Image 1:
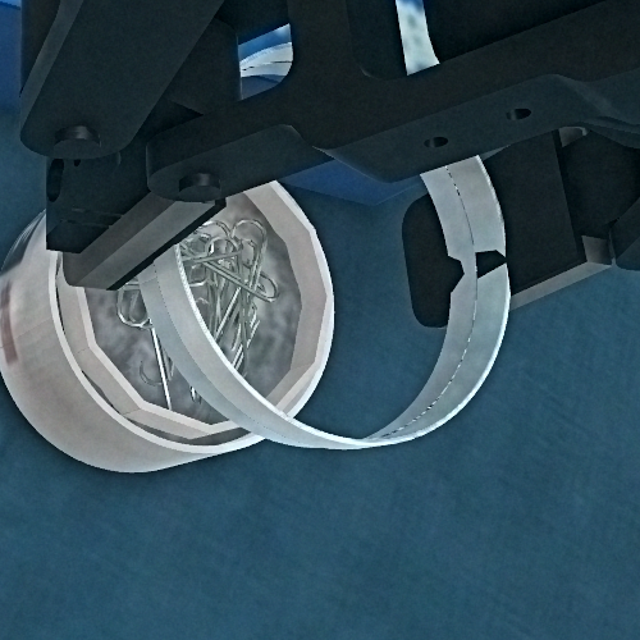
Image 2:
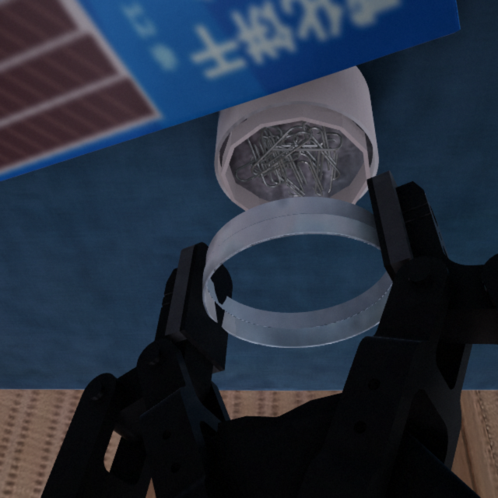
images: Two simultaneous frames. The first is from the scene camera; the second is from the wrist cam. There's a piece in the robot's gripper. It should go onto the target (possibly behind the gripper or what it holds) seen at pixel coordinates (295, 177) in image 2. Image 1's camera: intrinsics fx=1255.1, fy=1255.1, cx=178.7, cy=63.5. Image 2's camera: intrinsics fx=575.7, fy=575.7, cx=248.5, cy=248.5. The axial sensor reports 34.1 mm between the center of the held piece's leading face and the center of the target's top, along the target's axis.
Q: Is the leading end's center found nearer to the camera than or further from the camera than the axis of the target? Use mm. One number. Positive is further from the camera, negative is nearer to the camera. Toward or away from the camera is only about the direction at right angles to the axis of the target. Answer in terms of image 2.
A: 2.9
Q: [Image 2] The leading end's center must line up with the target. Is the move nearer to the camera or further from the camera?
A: Nearer
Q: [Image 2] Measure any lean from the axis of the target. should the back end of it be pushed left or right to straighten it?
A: left
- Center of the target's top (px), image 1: [209, 283]
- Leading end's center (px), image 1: [301, 252]
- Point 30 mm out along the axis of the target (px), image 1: [292, 241]
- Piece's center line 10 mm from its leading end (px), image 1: [339, 237]
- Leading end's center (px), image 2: [299, 261]
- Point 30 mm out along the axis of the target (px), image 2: [297, 245]
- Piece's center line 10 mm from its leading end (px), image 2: [301, 288]
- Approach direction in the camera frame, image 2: [0.03, -0.78, 0.63]
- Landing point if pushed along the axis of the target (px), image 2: [297, 183]
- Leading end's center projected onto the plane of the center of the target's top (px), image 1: [204, 298]
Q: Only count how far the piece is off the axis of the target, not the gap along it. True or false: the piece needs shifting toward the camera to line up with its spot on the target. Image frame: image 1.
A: False
